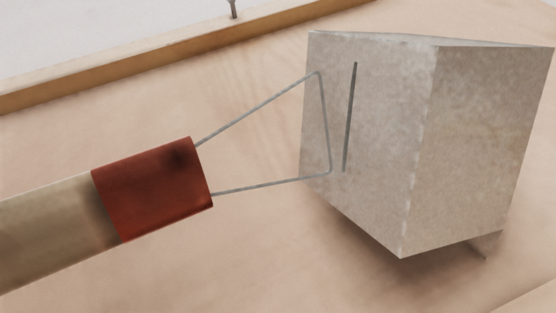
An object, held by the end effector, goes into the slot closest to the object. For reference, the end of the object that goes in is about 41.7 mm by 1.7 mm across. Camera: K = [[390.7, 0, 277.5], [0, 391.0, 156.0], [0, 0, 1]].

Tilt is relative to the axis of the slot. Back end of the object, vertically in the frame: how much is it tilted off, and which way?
14°, down
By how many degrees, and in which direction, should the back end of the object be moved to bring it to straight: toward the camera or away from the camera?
6°, toward the camera
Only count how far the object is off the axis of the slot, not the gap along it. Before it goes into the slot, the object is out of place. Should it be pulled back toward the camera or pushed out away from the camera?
Pulled back
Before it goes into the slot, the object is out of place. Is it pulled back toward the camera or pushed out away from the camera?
Pushed out
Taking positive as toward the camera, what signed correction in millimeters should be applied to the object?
+1.6 mm
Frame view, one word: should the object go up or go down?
up
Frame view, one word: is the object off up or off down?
down
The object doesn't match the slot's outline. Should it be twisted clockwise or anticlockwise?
anticlockwise
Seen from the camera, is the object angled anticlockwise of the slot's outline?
No
